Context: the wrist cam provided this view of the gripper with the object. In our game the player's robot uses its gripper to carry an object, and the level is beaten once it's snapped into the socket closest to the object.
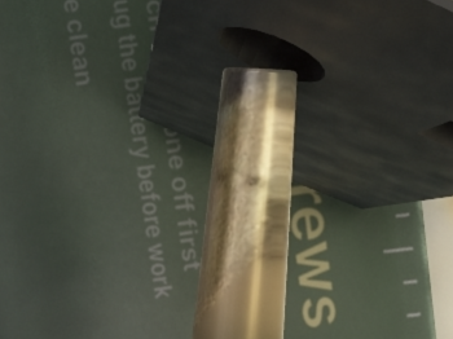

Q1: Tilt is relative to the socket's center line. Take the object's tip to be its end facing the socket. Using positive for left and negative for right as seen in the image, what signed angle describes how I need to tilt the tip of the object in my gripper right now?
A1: -18°
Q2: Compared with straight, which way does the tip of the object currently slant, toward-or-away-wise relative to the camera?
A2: Toward the camera
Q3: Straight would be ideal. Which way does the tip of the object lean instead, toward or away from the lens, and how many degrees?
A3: Toward the lens, 15°
